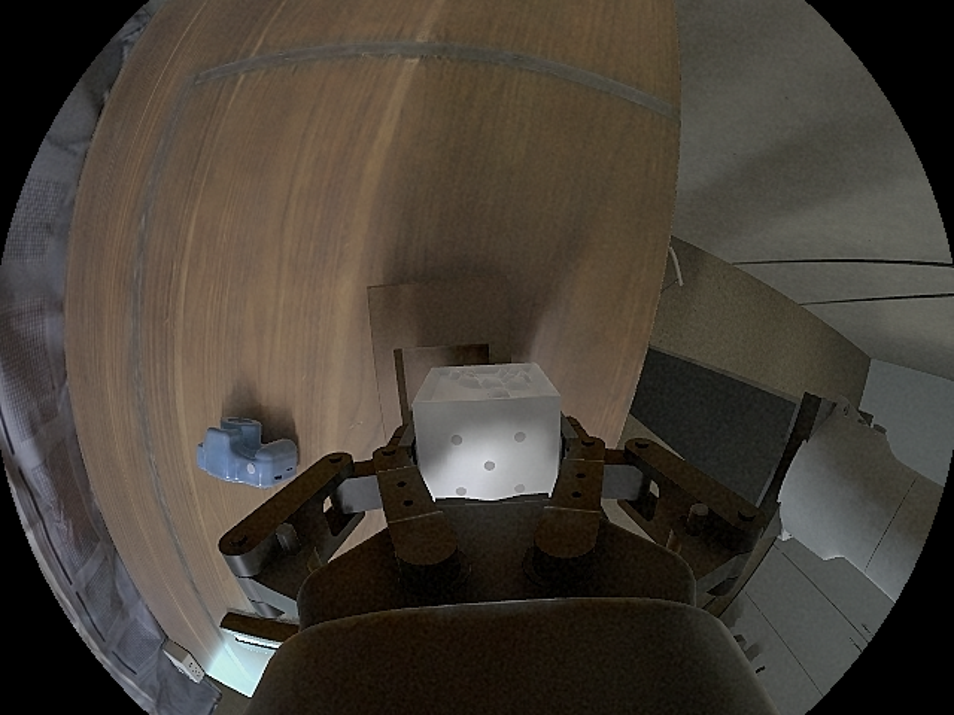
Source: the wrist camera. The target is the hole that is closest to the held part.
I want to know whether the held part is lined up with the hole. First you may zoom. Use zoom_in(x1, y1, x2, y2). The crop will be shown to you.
zoom_in(280, 190, 610, 520)
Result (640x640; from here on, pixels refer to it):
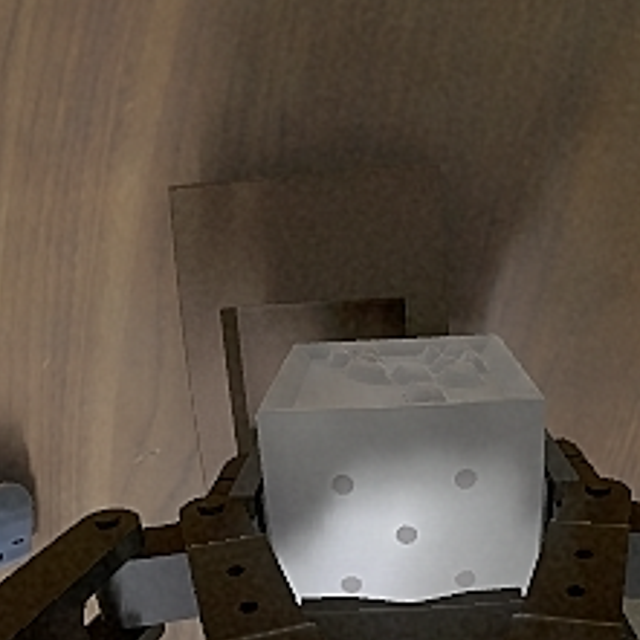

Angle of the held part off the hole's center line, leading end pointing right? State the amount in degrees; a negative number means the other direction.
0

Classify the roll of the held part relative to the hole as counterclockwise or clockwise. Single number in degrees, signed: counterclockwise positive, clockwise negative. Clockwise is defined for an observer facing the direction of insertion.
-1

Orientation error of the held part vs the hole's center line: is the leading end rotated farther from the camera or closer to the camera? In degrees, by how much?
1° closer

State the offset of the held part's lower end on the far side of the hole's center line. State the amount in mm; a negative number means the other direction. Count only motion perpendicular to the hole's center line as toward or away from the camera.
3.2

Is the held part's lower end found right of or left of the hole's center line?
right

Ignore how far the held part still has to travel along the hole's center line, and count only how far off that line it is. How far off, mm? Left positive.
-23.6 mm
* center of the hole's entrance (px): (319,393)
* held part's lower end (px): (400,435)
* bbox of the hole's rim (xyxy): [219, 296, 416, 480]
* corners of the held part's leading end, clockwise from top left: (293,343), (498,333), (497,515), (310,524)
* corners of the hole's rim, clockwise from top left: (219,308), (406,296), (416,472), (241,480)
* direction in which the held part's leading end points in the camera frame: [0.00, -0.21, 0.98]

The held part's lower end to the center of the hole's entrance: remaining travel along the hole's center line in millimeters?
Unclear at this size: roughly 8 to 28 mm. A closer look would help.
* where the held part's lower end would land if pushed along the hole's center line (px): (398,411)
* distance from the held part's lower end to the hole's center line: 23.9 mm
